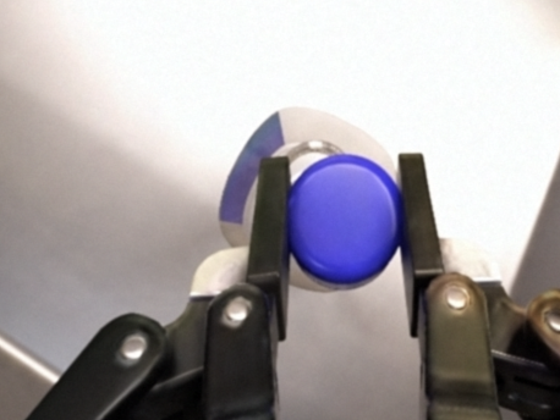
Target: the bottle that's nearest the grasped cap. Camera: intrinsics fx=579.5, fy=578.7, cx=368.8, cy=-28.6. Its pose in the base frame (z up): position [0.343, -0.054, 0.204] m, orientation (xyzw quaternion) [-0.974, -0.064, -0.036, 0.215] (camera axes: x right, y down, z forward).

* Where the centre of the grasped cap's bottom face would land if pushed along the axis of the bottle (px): (339, 229)
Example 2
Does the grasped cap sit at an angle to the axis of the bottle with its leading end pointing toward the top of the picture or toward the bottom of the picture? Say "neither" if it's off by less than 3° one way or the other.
Down
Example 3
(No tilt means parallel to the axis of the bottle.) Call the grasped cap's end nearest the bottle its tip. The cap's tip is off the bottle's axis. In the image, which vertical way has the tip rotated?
Down
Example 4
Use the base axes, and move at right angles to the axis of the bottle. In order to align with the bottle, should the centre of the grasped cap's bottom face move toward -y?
No
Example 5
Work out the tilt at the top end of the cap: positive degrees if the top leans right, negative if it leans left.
-3.0°
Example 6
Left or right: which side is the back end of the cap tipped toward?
Left
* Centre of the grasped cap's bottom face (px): (343, 228)
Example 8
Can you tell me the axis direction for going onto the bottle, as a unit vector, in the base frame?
[0.00, 0.00, -1.00]
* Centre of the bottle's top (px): (315, 181)
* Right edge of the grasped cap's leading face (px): (398, 228)
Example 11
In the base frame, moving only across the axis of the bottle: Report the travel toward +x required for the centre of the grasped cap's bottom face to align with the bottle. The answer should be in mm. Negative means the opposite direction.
-9.5
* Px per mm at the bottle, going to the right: 3.2
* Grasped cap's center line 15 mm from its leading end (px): (344, 218)
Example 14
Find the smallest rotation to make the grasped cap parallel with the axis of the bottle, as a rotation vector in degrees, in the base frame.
[8, 4, 0]
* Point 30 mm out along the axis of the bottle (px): (316, 171)
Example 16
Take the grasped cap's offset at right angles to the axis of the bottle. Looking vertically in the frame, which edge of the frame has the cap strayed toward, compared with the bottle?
The bottom edge
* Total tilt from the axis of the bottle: 9.1°
